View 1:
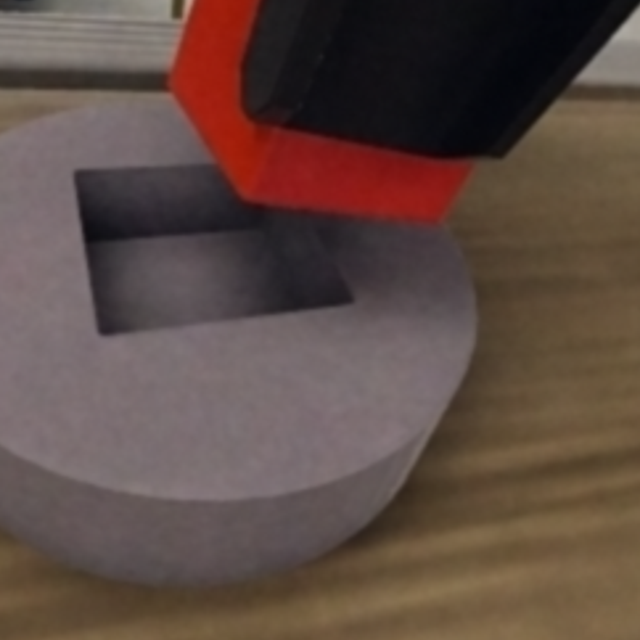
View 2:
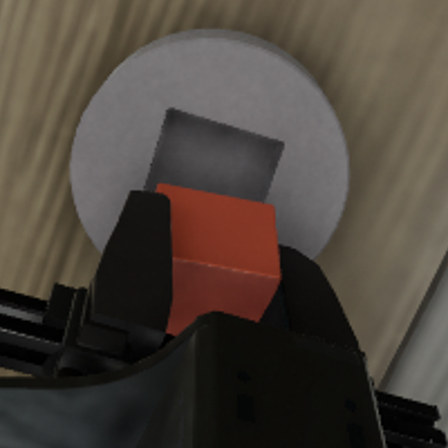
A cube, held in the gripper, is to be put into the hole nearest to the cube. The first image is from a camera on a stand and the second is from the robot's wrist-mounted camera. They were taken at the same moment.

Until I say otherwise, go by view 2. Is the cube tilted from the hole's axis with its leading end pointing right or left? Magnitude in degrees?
1° left
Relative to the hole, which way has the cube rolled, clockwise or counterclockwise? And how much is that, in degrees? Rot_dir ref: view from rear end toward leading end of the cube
4° counterclockwise
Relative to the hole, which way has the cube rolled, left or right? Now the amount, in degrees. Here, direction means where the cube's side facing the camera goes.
4° left
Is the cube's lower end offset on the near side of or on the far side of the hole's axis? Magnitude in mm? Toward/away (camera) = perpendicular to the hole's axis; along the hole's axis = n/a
12.4 mm to the far side
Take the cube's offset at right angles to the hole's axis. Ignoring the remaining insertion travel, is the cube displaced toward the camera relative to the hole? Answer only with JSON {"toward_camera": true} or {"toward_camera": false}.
{"toward_camera": false}
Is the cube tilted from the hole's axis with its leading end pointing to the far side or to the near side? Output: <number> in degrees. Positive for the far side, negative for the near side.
-15
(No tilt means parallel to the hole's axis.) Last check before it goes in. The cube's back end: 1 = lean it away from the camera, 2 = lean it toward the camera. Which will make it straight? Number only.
2
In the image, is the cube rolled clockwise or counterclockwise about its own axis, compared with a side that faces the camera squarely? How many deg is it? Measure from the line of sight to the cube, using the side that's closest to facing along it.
11° clockwise
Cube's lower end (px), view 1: x=297, y=154
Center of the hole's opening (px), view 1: x=204, y=231
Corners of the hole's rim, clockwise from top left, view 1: x=72, y=169, x=275, y=161, x=357, y=303, x=98, y=336
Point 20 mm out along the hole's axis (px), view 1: x=221, y=94
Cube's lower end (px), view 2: x=204, y=238
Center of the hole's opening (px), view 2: x=209, y=179
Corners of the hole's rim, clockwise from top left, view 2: x=167, y=106, x=285, y=142, x=248, y=248, x=136, y=215
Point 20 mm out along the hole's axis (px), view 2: x=207, y=206
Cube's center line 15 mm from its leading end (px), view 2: x=202, y=277
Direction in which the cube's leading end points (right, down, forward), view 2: [0.02, -0.56, 0.83]
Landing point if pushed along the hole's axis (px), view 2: x=205, y=224
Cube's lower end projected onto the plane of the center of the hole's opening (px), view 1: x=283, y=213
